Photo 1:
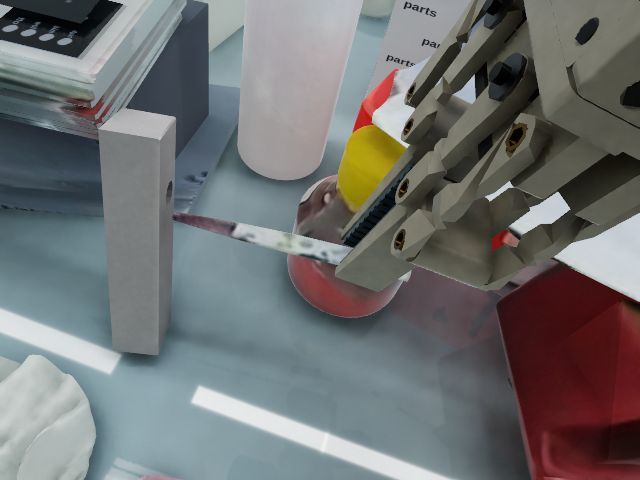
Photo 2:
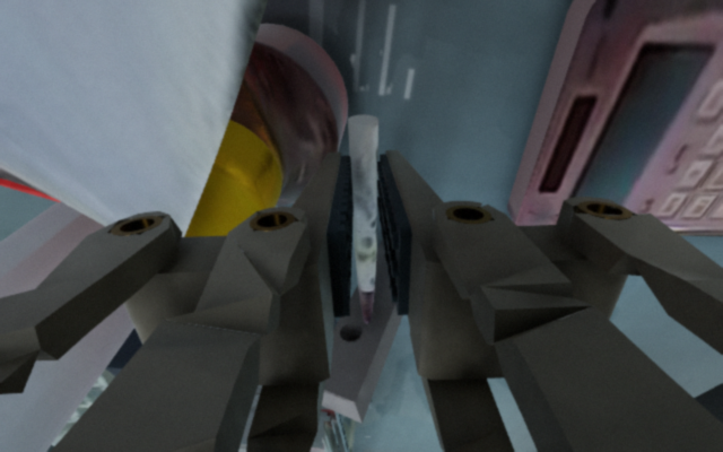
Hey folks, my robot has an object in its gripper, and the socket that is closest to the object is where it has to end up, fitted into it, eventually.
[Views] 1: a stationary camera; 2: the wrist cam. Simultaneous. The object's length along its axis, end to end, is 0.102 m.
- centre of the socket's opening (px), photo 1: (169, 193)
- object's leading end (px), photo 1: (173, 215)
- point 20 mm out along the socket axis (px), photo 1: (217, 200)
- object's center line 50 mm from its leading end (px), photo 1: (290, 243)
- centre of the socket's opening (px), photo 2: (351, 332)
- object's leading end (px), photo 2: (367, 320)
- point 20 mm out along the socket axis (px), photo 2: (344, 307)
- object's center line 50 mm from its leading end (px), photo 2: (365, 247)
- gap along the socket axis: 3.5 mm
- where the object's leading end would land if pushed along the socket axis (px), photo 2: (368, 325)
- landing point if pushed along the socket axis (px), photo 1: (165, 214)
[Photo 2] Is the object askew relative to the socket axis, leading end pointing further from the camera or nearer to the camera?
further
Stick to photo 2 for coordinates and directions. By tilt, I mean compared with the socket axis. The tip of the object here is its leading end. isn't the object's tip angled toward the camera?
no
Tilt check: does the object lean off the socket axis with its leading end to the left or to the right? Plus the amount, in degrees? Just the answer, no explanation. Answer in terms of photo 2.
left, 6 degrees
